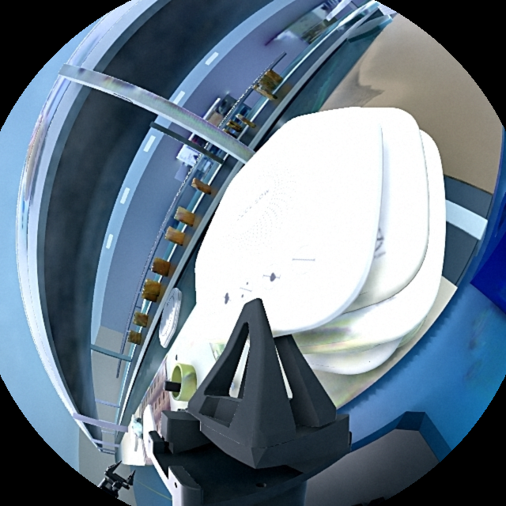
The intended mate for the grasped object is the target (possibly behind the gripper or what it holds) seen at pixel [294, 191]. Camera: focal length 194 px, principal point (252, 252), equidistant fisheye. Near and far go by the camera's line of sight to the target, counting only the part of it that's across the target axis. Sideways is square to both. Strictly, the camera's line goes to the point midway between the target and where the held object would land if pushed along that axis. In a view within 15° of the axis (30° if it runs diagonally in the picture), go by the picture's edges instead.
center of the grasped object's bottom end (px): (260, 209)
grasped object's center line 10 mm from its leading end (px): (252, 204)
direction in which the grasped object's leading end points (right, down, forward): [0.79, 0.39, 0.48]
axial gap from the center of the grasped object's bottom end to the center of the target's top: 15.8 mm
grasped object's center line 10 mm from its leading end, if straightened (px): (252, 204)
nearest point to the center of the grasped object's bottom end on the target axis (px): (282, 182)
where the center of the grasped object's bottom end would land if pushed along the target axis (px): (272, 216)

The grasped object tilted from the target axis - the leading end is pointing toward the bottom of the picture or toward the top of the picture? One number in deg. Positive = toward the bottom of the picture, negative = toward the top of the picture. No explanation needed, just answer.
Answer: 0

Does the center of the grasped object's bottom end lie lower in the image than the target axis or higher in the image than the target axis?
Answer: lower

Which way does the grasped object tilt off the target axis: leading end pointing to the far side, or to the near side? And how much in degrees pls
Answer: 1° to the near side

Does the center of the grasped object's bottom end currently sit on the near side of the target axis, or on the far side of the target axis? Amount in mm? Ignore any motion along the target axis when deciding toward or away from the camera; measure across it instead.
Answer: 6.1 mm to the far side
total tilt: 1°
